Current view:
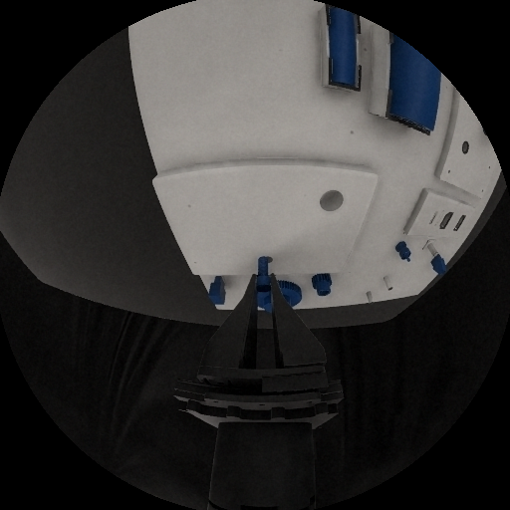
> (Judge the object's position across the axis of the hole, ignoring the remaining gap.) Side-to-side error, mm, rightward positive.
-3.8 mm

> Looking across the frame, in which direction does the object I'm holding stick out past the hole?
To the left.
